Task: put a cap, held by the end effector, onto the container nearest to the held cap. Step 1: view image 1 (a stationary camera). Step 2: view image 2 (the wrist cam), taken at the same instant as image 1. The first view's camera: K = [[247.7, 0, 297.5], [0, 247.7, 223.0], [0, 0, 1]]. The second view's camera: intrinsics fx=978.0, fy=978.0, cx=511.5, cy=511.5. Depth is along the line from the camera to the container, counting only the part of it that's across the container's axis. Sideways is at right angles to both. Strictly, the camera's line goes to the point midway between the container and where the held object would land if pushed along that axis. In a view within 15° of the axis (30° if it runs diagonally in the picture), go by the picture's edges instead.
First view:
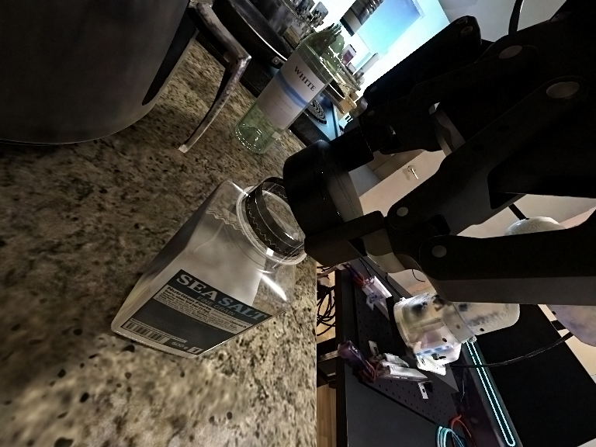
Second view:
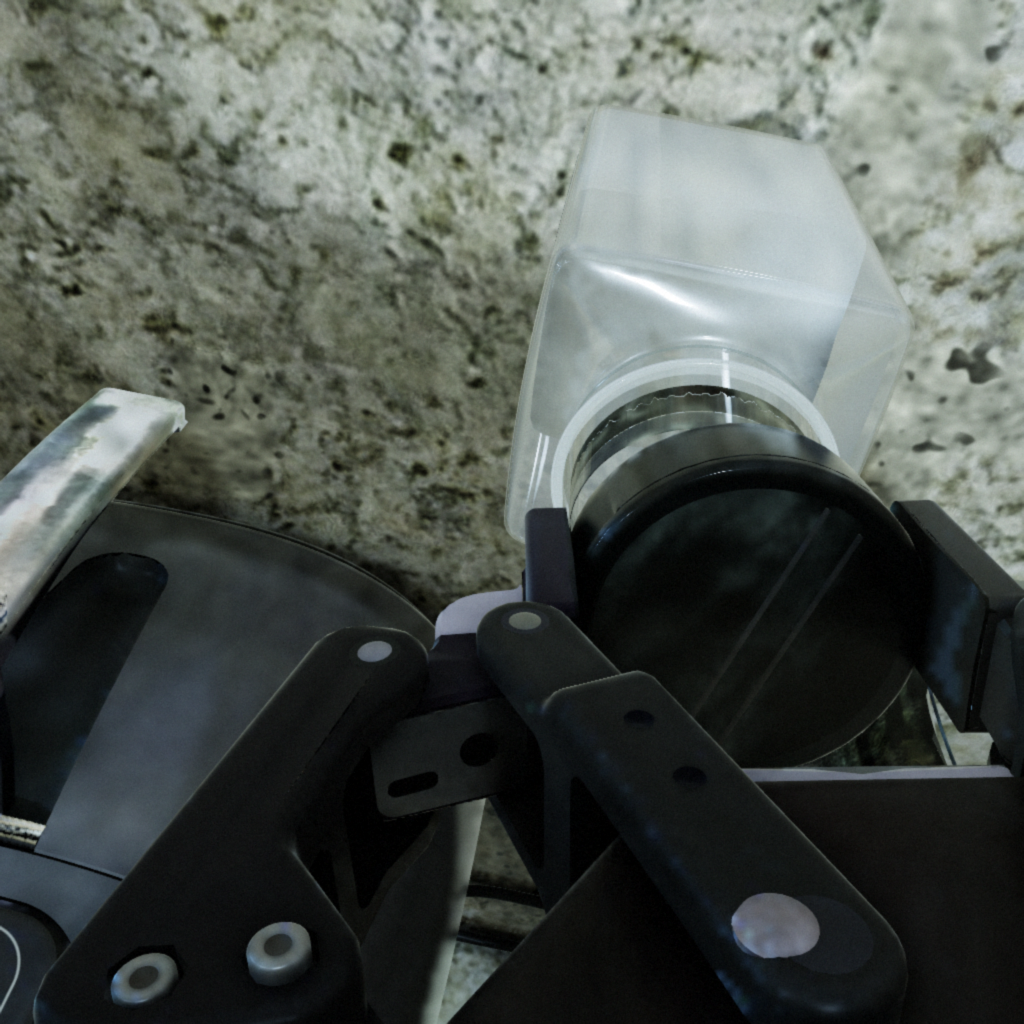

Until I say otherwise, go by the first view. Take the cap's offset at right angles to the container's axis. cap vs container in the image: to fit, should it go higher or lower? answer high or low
high
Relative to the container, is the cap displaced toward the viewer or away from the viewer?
Toward the viewer
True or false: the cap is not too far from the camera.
True
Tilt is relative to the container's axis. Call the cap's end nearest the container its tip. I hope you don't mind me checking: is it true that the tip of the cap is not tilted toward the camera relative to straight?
No
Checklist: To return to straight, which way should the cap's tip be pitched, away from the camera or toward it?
The tip should be pitched 2.2° away from the camera.
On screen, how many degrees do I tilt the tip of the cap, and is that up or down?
13.6°, down
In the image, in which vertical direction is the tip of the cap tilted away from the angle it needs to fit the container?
Up
